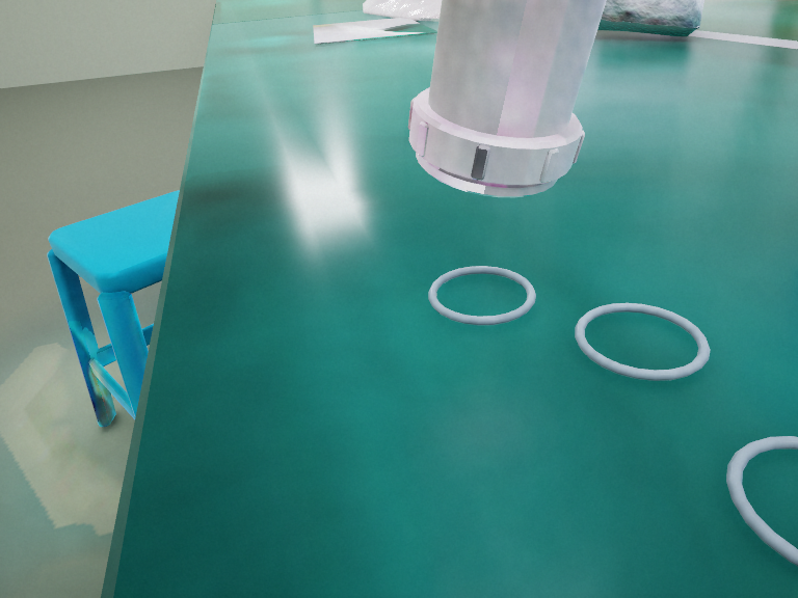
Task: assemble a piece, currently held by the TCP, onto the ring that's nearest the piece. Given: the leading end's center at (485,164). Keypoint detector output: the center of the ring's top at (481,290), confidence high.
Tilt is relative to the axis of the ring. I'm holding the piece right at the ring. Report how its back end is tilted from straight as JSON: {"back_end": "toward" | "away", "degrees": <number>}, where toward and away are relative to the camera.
{"back_end": "toward", "degrees": 6}
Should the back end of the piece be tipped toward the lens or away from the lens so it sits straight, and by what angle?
Away from the lens, 6°
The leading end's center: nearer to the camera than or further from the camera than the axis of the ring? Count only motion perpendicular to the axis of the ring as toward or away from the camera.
Nearer
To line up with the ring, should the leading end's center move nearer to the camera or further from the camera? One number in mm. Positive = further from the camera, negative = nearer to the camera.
+6.5
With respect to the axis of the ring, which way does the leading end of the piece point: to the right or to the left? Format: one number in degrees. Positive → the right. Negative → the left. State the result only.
-11
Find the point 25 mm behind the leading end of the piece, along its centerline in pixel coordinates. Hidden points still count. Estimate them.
(517,18)
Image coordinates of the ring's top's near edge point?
(480,320)
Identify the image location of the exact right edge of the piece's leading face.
(556,175)
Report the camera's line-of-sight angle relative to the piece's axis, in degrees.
66°
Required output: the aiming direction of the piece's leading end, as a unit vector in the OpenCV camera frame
[-0.10, 0.77, 0.62]
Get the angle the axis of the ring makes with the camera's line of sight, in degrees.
59°
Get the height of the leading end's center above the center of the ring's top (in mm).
31.3 mm
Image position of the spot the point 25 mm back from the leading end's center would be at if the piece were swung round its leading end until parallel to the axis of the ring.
(488,14)
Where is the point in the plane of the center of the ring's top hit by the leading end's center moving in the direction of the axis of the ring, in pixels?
(483,305)
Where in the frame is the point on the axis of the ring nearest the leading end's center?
(483,154)
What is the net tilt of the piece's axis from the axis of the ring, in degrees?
12°
